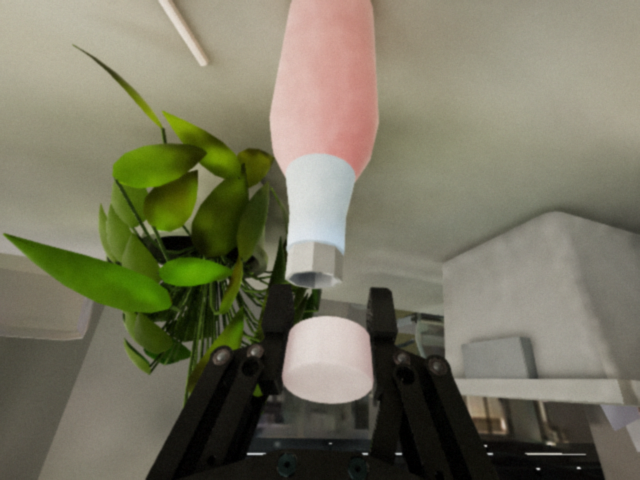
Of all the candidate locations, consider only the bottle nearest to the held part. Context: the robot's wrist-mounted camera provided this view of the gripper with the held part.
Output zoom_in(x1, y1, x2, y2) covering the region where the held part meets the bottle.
zoom_in(210, 240, 420, 450)
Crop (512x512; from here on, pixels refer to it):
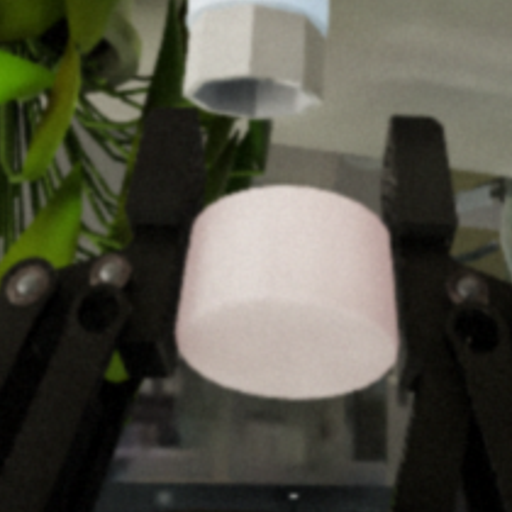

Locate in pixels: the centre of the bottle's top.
(252, 98)

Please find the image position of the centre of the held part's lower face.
(290, 246)

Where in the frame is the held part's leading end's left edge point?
(190, 239)

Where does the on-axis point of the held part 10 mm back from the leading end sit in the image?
(287, 311)

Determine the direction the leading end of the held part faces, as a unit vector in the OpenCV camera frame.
[0.06, -0.64, 0.77]

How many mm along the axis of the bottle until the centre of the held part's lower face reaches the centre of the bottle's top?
25.6 mm

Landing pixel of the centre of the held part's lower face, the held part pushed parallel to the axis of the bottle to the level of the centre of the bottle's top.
(296, 83)

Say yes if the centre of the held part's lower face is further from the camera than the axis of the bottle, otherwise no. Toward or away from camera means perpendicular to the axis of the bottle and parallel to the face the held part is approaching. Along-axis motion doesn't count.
No

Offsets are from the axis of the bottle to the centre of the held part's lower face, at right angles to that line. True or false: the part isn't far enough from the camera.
True

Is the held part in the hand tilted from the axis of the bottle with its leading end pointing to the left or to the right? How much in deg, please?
1° right

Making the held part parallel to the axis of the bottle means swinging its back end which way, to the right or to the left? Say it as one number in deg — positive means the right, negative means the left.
1

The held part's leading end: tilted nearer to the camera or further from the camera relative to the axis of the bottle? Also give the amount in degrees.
24° further

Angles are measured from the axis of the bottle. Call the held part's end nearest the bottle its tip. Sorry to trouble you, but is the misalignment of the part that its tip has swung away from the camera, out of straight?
Yes
